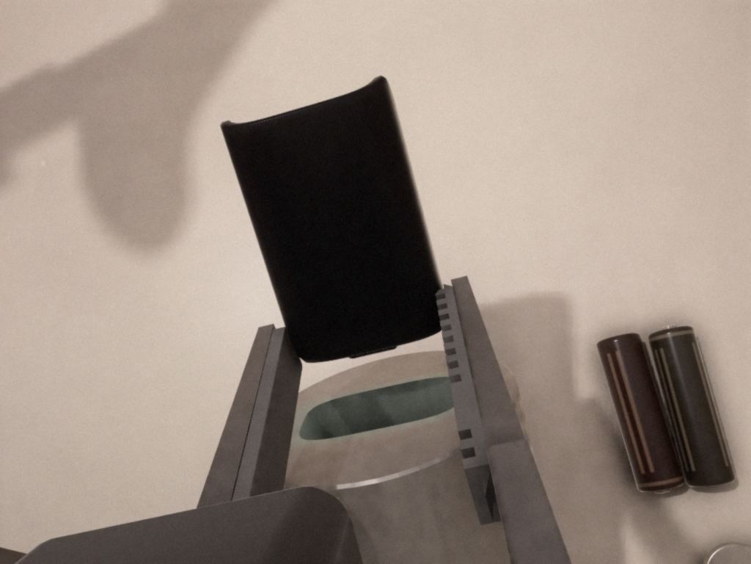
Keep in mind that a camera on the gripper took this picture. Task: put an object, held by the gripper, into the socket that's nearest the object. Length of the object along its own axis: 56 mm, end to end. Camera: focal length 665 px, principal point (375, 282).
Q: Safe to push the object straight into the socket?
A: Not yet. Shift the object 3 mm to the left and 3 mm further from the camera. Then guide it straight in.
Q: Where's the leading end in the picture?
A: (375, 344)
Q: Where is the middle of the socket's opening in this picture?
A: (379, 407)
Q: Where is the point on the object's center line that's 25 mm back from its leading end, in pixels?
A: (345, 240)
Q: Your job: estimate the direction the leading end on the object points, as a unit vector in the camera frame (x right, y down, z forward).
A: [0.27, 0.93, 0.24]
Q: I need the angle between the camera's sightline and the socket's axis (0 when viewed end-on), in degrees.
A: 66°
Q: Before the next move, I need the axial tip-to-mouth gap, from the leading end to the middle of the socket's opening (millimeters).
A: 16 mm
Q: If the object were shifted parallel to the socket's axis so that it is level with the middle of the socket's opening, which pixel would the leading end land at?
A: (394, 407)
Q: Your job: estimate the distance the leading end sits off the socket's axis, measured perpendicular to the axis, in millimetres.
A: 4 mm
